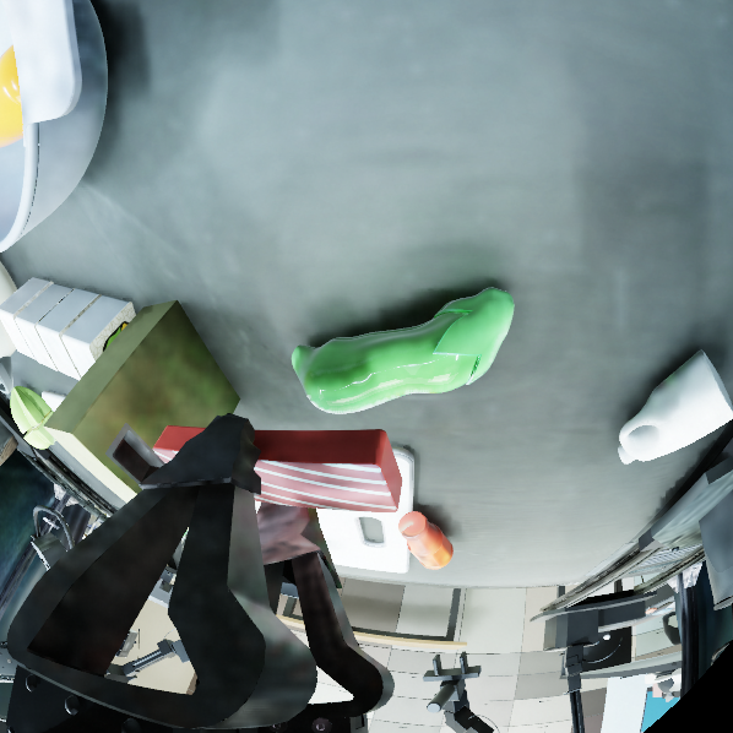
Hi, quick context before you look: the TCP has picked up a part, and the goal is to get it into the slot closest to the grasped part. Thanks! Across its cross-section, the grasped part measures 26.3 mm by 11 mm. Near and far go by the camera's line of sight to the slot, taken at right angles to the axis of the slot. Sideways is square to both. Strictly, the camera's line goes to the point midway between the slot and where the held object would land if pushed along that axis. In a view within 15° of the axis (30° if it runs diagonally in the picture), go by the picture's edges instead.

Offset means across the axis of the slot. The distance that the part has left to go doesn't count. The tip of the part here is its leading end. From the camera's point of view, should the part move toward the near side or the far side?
Toward the far side.

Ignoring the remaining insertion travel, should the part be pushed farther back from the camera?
Yes.

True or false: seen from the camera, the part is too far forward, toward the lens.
True

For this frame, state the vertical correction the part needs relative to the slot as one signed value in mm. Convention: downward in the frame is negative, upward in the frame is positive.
-4.7 mm

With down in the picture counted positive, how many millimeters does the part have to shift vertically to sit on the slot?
4.7 mm
